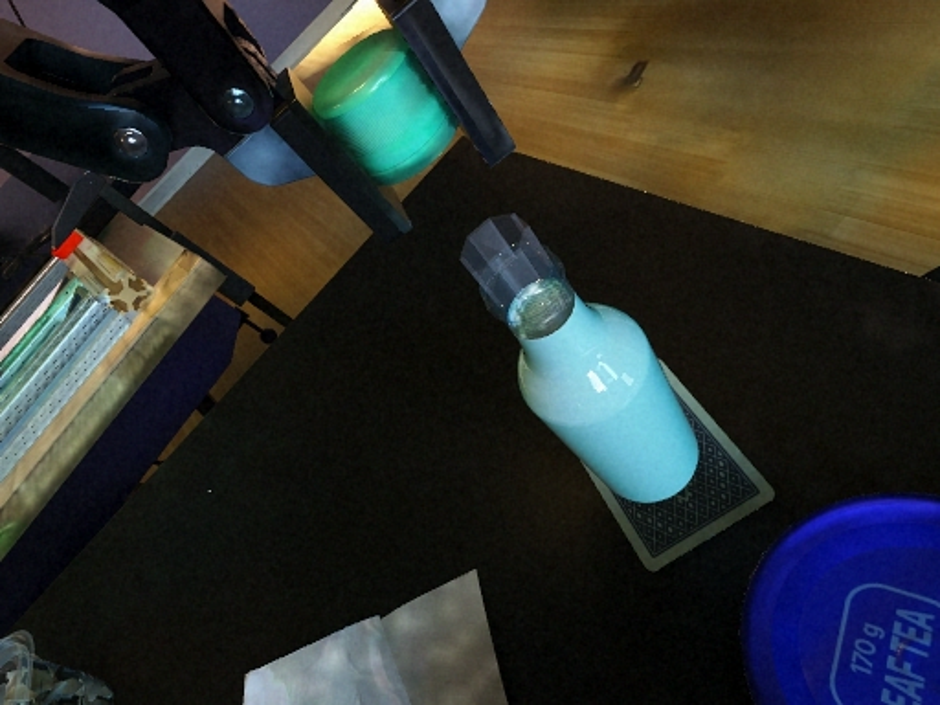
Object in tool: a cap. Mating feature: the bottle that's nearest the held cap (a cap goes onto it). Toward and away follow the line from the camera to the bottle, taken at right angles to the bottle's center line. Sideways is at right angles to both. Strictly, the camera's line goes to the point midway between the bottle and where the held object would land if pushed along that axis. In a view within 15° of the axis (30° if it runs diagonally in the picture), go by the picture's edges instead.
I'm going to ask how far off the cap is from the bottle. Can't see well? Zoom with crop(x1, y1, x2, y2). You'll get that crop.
crop(220, 0, 590, 370)
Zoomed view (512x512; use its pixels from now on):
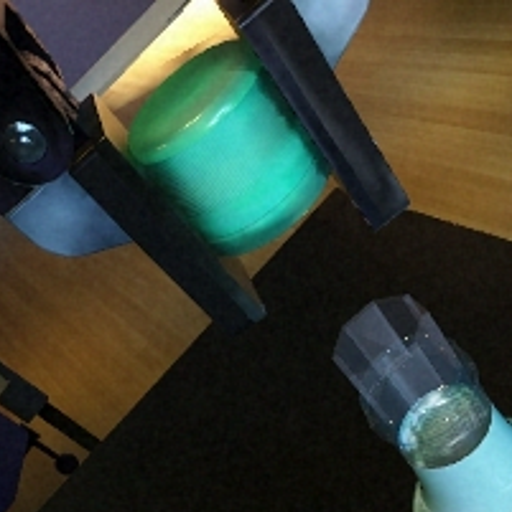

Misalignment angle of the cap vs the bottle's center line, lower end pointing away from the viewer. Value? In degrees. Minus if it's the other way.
-1

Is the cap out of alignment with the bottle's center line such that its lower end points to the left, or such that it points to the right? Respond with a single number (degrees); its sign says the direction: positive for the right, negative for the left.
0

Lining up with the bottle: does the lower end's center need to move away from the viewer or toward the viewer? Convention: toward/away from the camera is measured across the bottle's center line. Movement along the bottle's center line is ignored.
Toward

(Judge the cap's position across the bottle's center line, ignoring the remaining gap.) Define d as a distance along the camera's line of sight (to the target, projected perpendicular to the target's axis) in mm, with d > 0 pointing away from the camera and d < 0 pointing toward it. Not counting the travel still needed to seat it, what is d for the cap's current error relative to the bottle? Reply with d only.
6.0
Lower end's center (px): [266, 199]
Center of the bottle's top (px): [378, 335]
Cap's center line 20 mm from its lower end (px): [188, 95]
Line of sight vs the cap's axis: 65°
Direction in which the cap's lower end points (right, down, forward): [0.50, 0.50, 0.71]
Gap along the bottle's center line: 32.5 mm
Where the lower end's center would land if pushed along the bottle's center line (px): [360, 325]
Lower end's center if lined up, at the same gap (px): [285, 207]
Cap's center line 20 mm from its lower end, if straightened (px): [189, 95]
